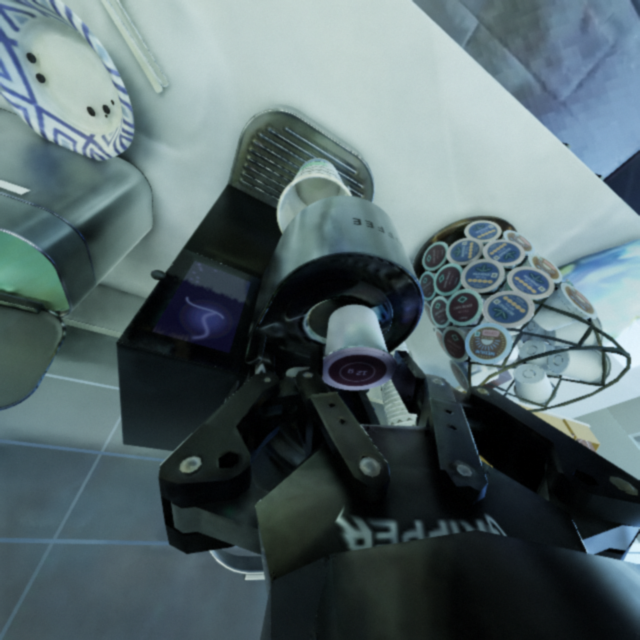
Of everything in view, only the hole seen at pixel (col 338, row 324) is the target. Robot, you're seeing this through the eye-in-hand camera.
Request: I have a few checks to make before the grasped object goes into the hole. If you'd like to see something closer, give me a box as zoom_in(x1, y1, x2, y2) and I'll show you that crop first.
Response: zoom_in(290, 230, 490, 430)
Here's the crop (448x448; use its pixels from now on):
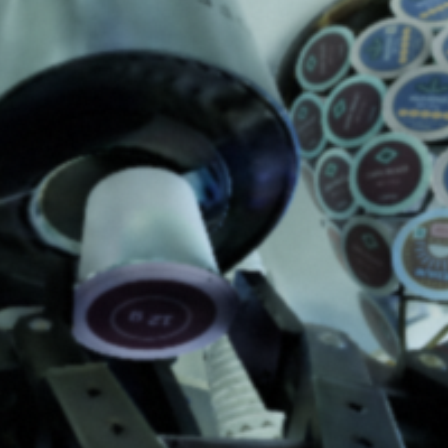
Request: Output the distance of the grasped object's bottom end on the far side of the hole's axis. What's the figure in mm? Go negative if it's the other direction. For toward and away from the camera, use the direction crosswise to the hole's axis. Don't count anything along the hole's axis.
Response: -5.9
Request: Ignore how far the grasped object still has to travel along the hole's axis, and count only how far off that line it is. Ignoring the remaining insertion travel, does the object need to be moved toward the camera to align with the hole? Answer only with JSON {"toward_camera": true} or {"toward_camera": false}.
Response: {"toward_camera": false}
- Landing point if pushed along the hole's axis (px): (139, 196)
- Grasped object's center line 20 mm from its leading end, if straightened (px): (145, 251)
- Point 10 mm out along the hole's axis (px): (110, 232)
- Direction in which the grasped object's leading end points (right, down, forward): [0.02, -0.72, 0.69]
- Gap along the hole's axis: 4.2 mm
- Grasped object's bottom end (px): (140, 205)
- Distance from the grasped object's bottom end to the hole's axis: 12.5 mm
